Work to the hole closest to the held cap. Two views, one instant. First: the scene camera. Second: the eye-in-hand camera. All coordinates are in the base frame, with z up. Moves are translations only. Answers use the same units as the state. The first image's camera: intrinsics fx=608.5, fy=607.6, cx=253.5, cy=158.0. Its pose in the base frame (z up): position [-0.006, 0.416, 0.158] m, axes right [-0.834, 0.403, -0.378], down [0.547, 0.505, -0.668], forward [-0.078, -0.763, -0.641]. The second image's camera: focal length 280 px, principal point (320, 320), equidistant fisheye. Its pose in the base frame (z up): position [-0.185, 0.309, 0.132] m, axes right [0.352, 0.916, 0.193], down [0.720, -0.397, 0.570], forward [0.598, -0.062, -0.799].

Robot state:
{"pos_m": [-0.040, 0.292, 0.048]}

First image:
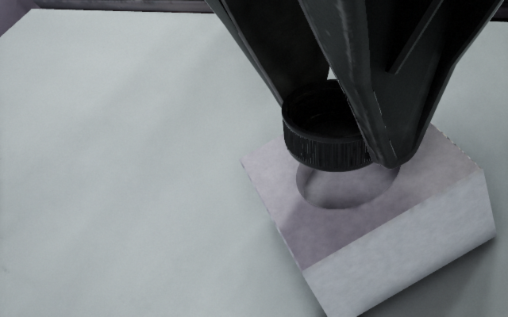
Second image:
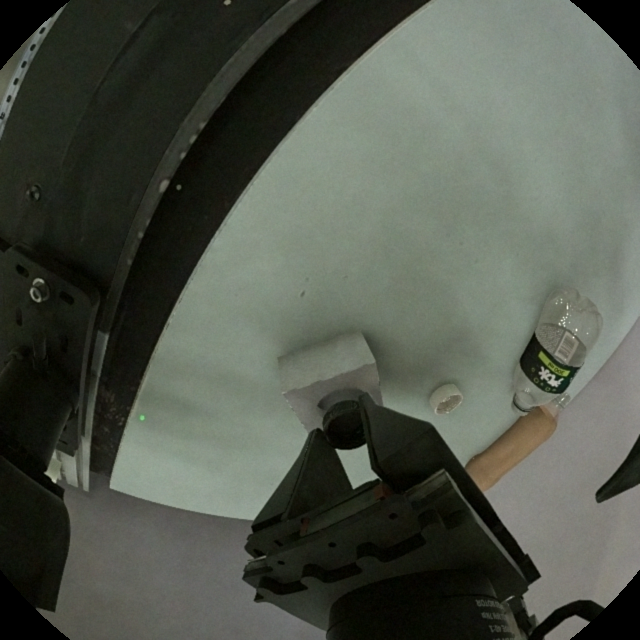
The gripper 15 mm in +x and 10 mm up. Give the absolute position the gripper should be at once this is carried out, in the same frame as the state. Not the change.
[-0.025, 0.292, 0.058]
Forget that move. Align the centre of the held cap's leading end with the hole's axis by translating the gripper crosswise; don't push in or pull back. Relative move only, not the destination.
[0.000, 0.000, 0.000]
